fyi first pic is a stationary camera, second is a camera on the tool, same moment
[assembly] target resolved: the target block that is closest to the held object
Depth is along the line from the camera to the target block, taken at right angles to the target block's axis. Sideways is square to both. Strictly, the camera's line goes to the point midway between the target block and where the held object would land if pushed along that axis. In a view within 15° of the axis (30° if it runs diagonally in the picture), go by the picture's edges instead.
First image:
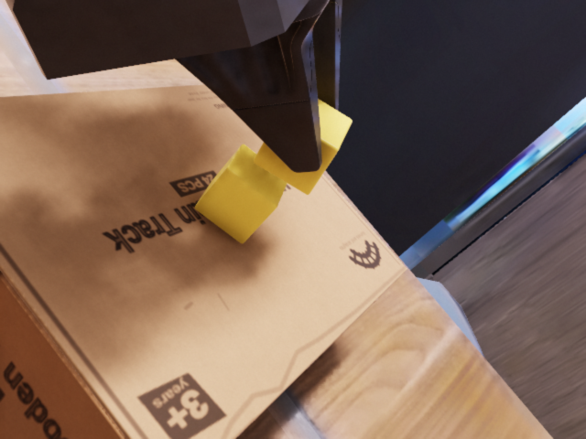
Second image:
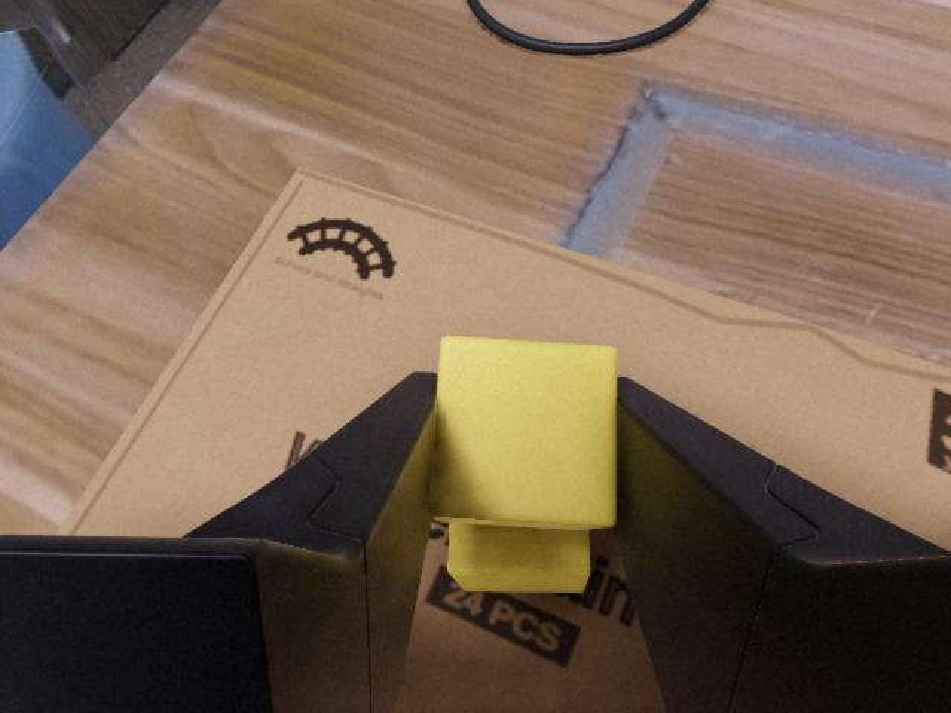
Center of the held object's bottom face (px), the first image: (289, 163)

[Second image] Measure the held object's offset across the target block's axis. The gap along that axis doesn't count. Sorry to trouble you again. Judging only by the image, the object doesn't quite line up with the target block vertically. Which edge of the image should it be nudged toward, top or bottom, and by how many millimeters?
Bottom, 6.5 mm

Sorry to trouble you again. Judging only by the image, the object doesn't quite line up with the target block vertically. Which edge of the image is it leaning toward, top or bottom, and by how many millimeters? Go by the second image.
Top, 6.5 mm
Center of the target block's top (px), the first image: (260, 173)
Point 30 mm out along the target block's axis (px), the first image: (304, 122)
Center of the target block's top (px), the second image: (517, 503)
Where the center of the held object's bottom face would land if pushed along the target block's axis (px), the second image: (514, 469)
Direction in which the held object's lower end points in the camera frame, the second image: [-0.04, 0.26, 0.97]
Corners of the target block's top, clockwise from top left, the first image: (243, 142), (289, 179), (277, 207), (226, 167)
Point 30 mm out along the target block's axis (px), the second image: (508, 455)
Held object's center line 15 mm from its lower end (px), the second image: (519, 438)

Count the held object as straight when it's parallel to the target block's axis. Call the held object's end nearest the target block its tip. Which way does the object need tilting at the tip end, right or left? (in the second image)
Right

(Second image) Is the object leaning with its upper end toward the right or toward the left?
Its upper end is leaning toward the right.
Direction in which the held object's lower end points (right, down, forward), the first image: [-0.43, 0.64, 0.63]
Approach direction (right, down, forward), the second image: [0.10, 0.42, 0.90]

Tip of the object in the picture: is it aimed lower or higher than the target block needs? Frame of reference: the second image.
higher

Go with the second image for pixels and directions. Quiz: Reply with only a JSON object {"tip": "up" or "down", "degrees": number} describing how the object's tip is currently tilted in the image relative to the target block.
{"tip": "up", "degrees": 10}
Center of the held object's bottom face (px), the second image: (510, 450)
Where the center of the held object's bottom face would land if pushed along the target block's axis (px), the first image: (272, 182)

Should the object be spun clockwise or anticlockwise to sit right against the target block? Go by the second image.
anticlockwise

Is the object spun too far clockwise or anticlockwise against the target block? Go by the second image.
clockwise

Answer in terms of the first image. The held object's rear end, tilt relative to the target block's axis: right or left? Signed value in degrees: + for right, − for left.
-9
